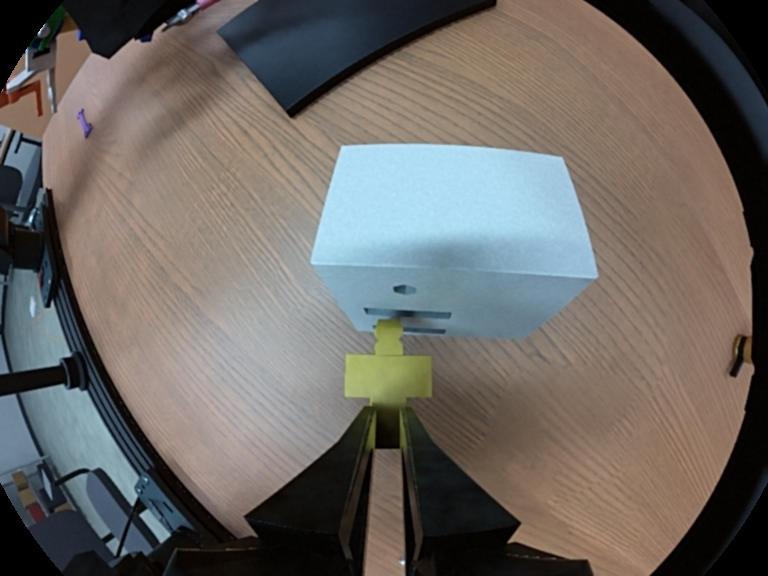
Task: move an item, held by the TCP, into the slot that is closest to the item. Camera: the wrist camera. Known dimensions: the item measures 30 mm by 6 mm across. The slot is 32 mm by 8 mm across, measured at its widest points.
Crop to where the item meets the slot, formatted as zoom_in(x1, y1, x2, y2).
zoom_in(310, 260, 520, 470)
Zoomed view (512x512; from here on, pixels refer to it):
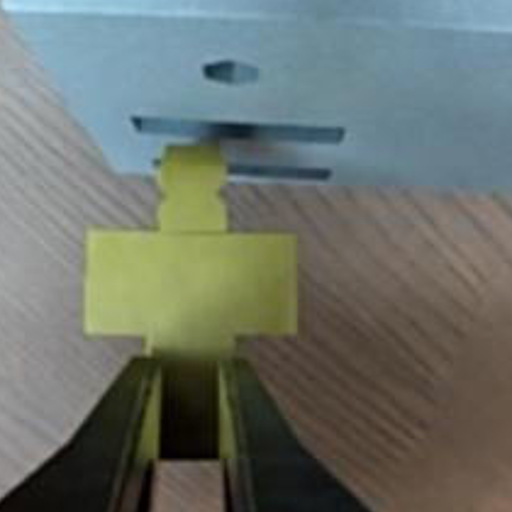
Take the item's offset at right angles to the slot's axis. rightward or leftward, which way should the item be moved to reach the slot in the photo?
rightward
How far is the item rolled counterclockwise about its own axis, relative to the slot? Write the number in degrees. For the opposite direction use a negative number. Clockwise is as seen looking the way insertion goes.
-12
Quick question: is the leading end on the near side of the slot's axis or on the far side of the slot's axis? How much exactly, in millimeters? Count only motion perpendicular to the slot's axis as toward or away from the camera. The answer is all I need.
0 mm
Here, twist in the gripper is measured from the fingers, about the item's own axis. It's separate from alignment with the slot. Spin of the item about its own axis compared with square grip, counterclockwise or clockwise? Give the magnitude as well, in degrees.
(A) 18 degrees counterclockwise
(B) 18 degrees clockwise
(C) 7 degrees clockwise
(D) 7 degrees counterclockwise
C
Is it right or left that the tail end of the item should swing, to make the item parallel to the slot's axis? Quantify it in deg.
left, 5 degrees
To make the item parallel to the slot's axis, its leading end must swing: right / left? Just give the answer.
right
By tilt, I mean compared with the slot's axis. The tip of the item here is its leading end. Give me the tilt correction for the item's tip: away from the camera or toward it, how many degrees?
Away from the camera, 3°
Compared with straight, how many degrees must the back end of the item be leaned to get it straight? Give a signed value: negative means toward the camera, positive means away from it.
-3°
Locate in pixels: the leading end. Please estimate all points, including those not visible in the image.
(191, 146)
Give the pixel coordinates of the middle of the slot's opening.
(237, 131)
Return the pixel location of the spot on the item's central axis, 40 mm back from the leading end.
(189, 417)
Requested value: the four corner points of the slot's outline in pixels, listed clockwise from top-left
(128, 115), (346, 127), (340, 144), (137, 133)
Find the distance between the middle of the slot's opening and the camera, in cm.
10.9 cm
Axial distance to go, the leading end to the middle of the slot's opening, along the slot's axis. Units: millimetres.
3 mm
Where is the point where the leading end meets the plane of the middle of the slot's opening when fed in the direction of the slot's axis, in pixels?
(193, 126)
